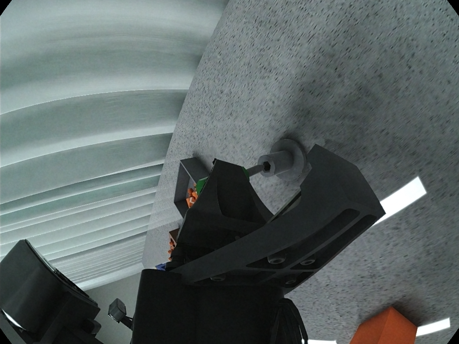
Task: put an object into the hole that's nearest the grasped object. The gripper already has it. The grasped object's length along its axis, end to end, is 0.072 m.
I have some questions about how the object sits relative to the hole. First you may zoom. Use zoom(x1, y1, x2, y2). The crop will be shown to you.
zoom(220, 100, 320, 200)
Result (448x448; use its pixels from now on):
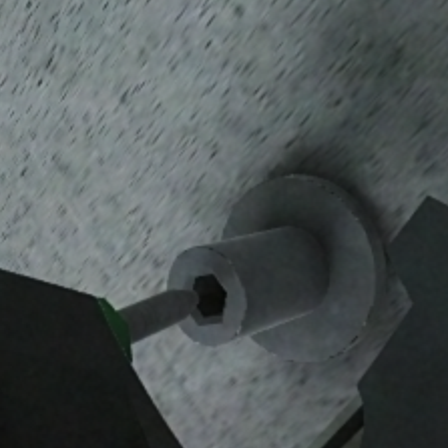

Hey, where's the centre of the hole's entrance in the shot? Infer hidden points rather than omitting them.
(204, 297)

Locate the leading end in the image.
(193, 297)

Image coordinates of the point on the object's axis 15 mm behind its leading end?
(151, 315)

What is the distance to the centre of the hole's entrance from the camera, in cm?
18.3 cm

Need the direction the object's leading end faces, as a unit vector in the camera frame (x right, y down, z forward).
[0.68, -0.26, 0.69]

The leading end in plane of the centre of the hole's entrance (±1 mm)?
No

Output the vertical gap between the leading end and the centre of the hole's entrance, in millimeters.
5.5

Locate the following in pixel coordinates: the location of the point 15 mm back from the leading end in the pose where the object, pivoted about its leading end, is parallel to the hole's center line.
(144, 311)

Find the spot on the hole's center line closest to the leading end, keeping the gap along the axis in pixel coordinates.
(187, 301)

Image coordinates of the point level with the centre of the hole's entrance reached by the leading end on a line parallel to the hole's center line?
(210, 292)

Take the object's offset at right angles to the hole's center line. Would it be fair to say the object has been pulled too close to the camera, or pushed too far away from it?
pulled

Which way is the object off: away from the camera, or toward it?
toward

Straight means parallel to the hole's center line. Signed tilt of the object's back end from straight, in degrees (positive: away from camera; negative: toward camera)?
-6°

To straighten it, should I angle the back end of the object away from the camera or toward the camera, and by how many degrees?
Away from the camera, 6 degrees

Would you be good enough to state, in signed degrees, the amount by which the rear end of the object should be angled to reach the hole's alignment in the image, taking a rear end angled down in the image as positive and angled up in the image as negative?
-4°

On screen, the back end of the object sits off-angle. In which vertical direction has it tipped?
Down

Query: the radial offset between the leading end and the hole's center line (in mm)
2.0
